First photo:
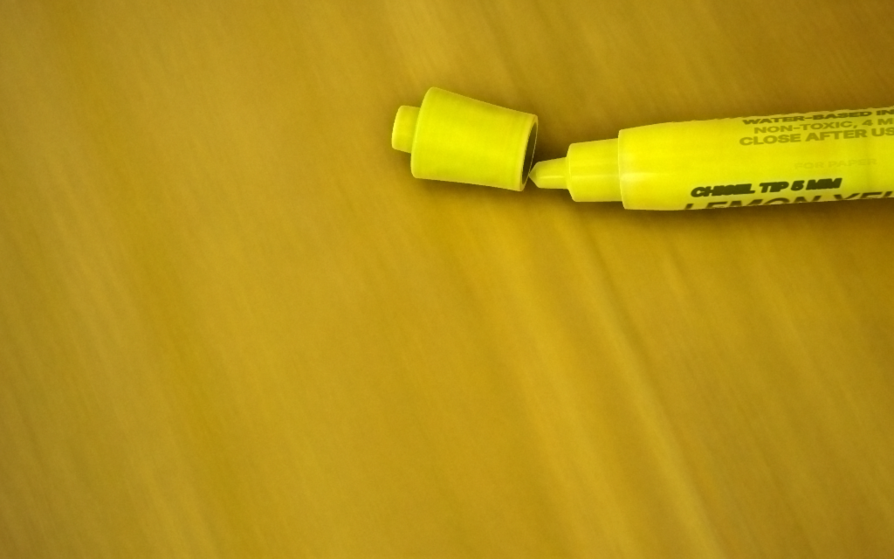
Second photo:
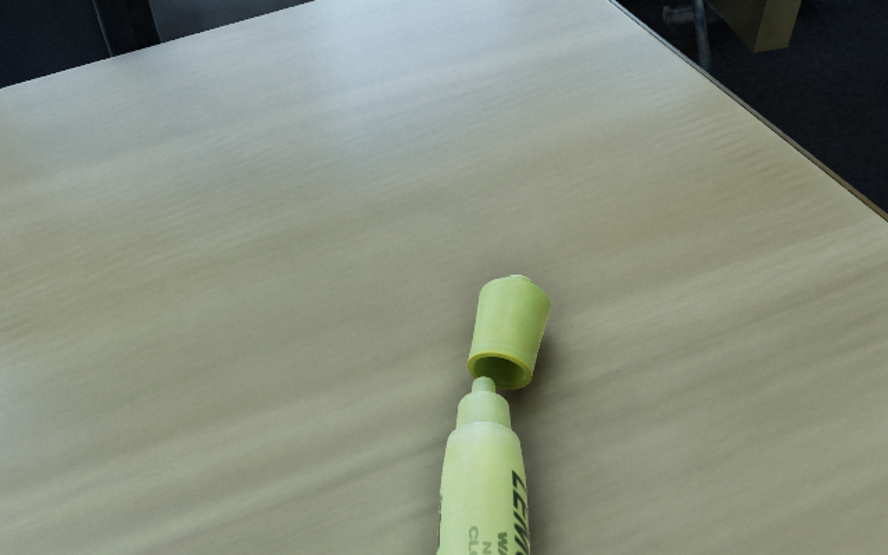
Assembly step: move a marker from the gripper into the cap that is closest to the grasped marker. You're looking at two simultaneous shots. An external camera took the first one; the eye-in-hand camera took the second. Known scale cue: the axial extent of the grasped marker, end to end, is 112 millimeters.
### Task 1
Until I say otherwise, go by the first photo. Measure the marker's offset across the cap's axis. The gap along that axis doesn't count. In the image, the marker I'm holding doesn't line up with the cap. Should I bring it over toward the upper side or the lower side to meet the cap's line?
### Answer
upper
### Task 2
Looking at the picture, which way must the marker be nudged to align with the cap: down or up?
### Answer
Up
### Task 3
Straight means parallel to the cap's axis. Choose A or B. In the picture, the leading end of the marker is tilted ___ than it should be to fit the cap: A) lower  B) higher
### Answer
A
